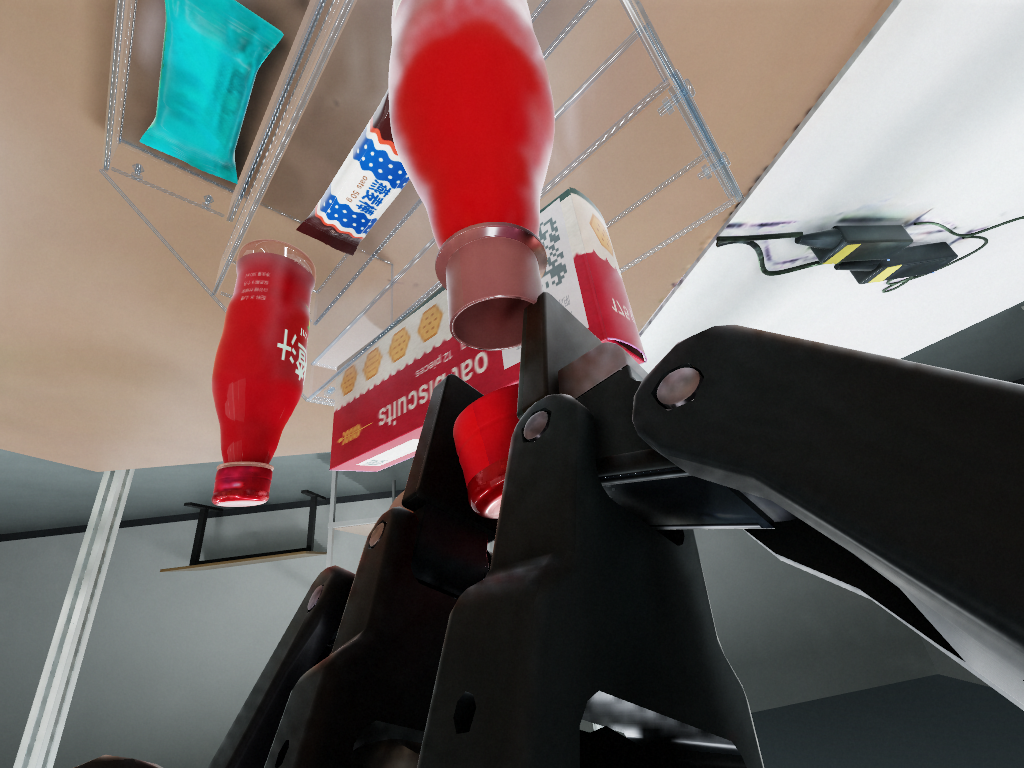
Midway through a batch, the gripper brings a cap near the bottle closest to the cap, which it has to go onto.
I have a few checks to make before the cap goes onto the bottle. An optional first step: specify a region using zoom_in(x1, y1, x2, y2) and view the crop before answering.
zoom_in(410, 220, 640, 450)
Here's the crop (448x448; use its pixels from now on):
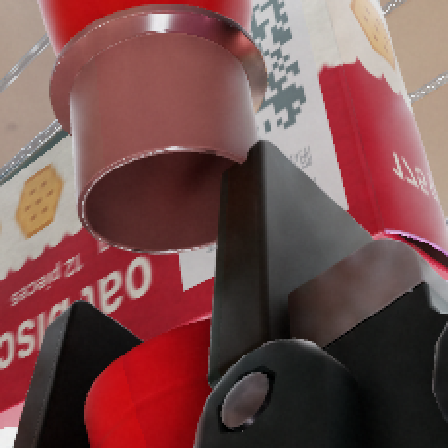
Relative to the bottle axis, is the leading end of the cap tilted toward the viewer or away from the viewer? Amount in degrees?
7 degrees away
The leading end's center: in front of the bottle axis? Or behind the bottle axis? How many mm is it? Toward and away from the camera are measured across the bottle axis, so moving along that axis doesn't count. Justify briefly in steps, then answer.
Leading end at [201, 381], bottle at [174, 207]
Gap along the axis ≈ 21.4 mm
Pushed straight on, it lands at [180, 224]
Its miss has a component of 17.3 px away from the viewer
Scale that way ≈ 4.26 px/mm
Offset = 17.3 / 4.26 = 4.1 mm
Answer: 4.1 mm behind
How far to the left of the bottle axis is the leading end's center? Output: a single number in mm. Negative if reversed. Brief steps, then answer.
Leading end at [201, 381], bottle at [174, 207]
Gap along the axis ≈ 21.4 mm
Pushed straight on, it lands at [180, 224]
Its miss has a component of 4.5 px to the right
Scale that way ≈ 7.98 px/mm
Offset = 4.5 / 7.98 = 0.6 mm
Answer: -0.6
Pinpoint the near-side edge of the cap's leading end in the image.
[191, 320]
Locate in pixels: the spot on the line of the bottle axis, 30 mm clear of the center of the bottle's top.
[205, 445]
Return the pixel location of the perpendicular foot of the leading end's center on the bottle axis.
[195, 370]
